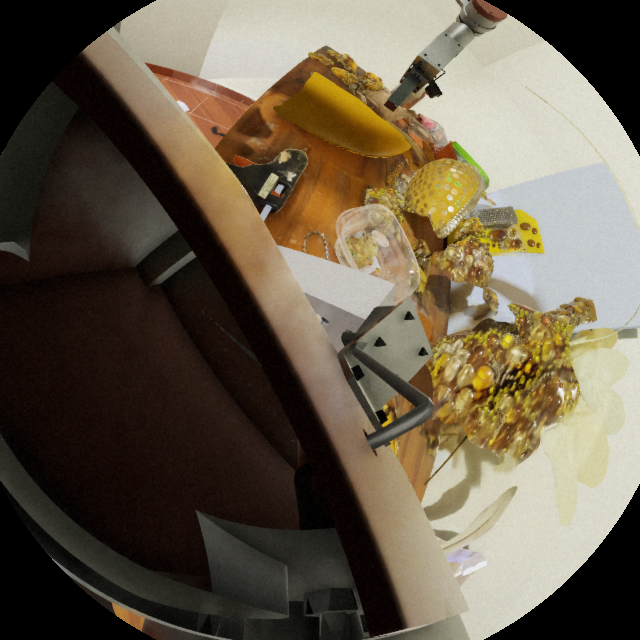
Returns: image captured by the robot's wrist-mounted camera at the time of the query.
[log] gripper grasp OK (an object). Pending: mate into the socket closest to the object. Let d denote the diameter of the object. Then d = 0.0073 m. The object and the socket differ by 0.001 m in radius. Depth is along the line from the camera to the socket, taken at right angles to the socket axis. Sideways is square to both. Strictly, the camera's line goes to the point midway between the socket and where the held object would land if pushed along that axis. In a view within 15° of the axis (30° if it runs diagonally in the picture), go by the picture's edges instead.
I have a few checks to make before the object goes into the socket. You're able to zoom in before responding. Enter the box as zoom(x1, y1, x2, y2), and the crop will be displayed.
zoom(270, 250, 370, 350)
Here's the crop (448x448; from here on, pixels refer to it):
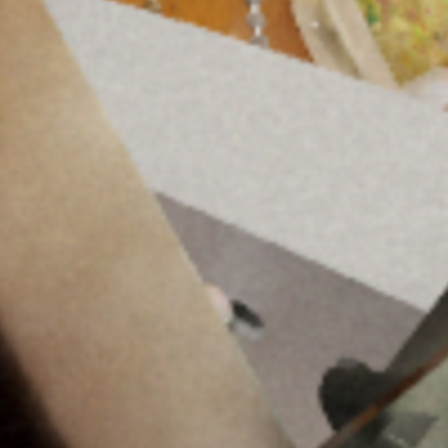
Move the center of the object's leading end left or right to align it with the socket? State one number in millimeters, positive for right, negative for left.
5
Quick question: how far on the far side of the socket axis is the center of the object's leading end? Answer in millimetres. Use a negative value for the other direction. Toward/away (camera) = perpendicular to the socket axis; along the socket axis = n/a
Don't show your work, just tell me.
-1
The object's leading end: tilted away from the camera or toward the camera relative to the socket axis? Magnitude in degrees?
Unclear from this view: somewhere between 19° toward and 9° away. A closer look or another angle would help.
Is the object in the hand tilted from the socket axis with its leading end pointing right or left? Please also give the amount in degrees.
Can't tell exactly from this view: somewhere between 2° left and 26° right. A closer look or another angle would help.
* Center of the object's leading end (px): (218, 301)
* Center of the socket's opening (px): (244, 320)
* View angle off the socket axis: 63°
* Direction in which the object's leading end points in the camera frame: [0.71, -0.53, 0.46]
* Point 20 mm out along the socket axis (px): (170, 402)
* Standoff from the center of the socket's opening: 1 mm
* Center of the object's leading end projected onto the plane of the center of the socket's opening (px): (223, 296)
